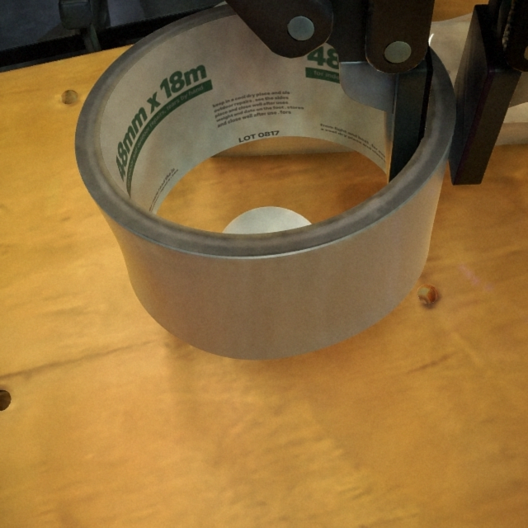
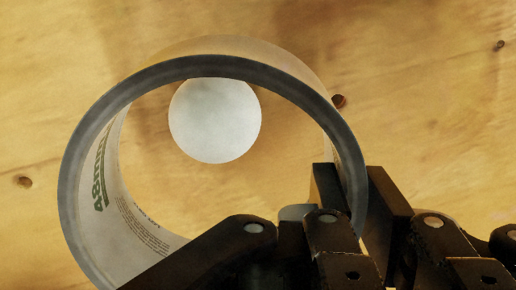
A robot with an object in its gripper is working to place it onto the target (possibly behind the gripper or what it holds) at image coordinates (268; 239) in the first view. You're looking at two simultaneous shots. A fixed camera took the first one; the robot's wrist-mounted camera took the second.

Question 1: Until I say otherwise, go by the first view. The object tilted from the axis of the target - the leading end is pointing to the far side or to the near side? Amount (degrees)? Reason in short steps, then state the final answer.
Leading end at (274, 225)
30 mm back along its center line: (264, 155)
If it were straight, that would be at (272, 171)
The difference has a component of 17.6 px to the far side
At about 3.21 px/mm, that's 17.6 / 3.21 = 5.5 mm
Its back end leans asin(5.5 / 30) = 11° that way, so its leading end points to the near side
So: 11° to the near side

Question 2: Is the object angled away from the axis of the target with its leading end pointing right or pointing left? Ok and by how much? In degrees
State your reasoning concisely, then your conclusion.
Leading end at (274, 225)
30 mm back along its center line: (264, 155)
If it were straight, that would be at (272, 171)
The difference has a component of 6.7 px left
At about 3.8 px/mm, that's 6.7 / 3.8 = 1.8 mm
Its back end leans asin(1.8 / 30) = 3° that way, so its leading end points right
So: 3° right
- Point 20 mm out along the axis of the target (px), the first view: (266, 208)
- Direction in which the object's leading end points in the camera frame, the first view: [0.10, 0.57, 0.81]
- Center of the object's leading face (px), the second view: (220, 151)
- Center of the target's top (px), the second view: (215, 138)
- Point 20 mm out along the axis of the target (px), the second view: (214, 164)
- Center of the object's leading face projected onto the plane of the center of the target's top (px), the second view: (220, 139)
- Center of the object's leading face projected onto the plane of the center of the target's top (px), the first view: (275, 240)
